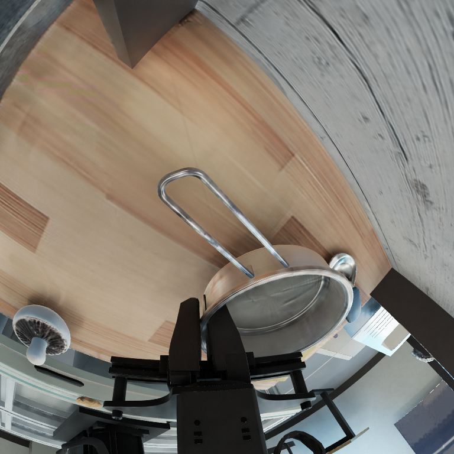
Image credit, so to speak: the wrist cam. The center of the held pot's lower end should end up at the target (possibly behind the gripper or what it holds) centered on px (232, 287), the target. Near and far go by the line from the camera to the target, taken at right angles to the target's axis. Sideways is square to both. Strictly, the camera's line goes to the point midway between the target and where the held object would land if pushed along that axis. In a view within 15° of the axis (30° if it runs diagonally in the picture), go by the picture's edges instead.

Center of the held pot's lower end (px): (267, 294)
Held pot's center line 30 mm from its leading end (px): (280, 331)
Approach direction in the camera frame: [-0.30, -0.42, 0.86]
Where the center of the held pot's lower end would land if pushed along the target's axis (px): (255, 275)
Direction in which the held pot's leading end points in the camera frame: [-0.14, -0.53, 0.84]
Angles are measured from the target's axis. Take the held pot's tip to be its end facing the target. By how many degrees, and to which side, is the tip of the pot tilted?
11° to the right
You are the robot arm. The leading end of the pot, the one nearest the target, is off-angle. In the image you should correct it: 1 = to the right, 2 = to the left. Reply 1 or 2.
2
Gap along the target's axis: 22 mm
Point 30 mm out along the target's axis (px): (247, 315)
